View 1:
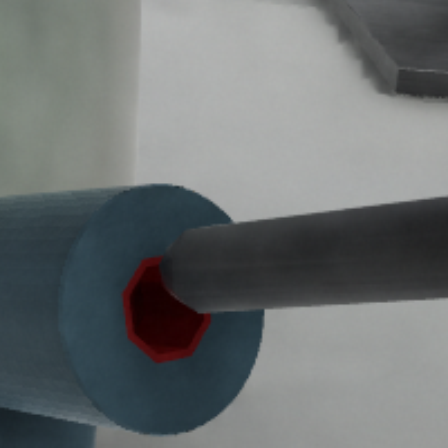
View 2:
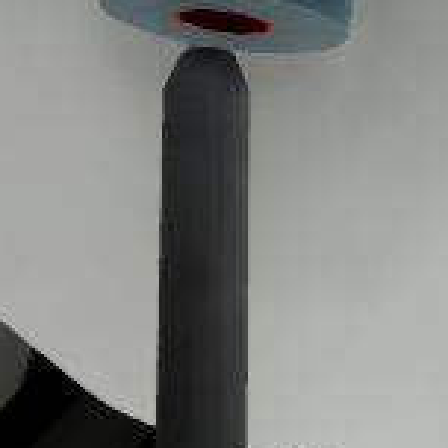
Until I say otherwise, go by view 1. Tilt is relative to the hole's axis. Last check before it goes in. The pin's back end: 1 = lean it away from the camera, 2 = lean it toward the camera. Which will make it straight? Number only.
2

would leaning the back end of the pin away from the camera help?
no

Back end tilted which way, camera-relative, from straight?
Away from the camera.

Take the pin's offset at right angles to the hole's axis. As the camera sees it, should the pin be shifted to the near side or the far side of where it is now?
the far side

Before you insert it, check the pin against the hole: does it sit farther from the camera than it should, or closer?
Closer

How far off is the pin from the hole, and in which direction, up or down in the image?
3.6 mm up

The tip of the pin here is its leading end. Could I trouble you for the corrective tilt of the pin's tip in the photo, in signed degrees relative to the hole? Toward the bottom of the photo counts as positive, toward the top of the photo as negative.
-4°

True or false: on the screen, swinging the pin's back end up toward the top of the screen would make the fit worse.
True
